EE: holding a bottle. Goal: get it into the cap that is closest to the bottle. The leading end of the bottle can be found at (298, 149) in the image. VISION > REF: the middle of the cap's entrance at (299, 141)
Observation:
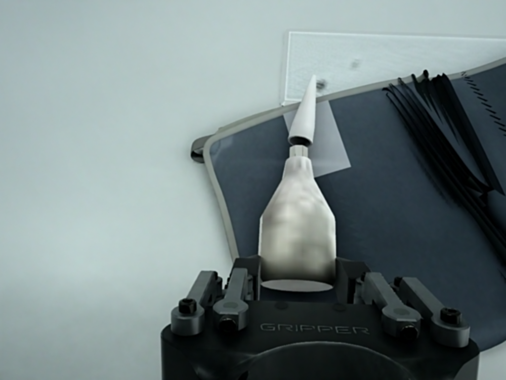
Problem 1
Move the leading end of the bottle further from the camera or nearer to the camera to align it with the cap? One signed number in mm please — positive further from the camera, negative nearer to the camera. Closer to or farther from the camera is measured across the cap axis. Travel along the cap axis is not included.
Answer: -1

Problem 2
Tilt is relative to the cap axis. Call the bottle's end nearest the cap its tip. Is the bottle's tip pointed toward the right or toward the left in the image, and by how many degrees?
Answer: Toward the left, 10°

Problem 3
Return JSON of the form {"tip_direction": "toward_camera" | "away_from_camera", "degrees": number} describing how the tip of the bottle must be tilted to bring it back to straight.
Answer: {"tip_direction": "toward_camera", "degrees": 2}
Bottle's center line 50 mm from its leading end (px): (297, 225)
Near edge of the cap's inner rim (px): (301, 136)
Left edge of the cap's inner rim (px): (289, 139)
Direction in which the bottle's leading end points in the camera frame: [0.06, -0.92, 0.38]
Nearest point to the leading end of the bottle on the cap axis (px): (298, 148)
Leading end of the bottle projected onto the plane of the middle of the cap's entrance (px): (300, 142)
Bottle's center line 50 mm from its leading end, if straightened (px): (282, 224)
